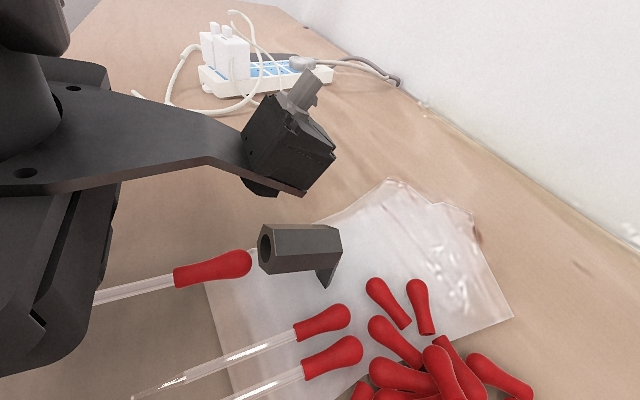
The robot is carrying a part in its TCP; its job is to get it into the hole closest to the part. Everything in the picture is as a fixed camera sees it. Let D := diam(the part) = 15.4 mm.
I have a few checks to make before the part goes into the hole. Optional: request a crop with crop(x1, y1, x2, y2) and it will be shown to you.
crop(140, 160, 310, 330)
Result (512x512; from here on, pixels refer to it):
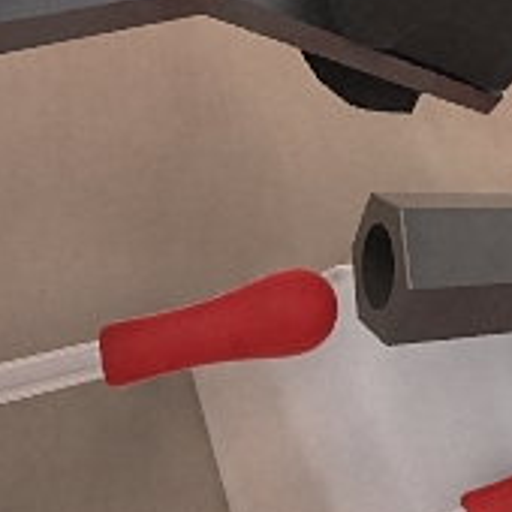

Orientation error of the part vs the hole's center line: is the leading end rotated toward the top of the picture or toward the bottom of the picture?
Up

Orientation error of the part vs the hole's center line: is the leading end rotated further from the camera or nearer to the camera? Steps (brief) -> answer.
If it were straight, the part would be seen about 71° from end-on
It's seen about 85° from end-on
Its back end leans 85 - 71 = 14° further from the camera, so its leading end points nearer to the camera
Final answer: Nearer

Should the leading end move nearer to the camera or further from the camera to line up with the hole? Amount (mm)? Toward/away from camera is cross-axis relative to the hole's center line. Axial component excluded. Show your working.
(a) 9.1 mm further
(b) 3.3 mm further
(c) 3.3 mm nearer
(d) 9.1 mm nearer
Leading end at [337, 300], hole at [377, 266]
Gap along the axis ≈ 6.5 mm
Pushed straight in, it lands at [371, 298]
Its miss has a component of 6.7 px further from the camera
Scale that way ≈ 2.01 px/mm
Offset = 6.7 / 2.01 = 3.3 mm
Final answer: c
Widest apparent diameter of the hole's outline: 88 px
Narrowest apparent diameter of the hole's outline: 33 px
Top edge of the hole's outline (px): [376, 223]
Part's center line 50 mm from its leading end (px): [18, 378]
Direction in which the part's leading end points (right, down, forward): [0.91, -0.16, 0.38]
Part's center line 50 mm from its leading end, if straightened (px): [4, 324]
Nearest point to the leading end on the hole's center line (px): [343, 267]
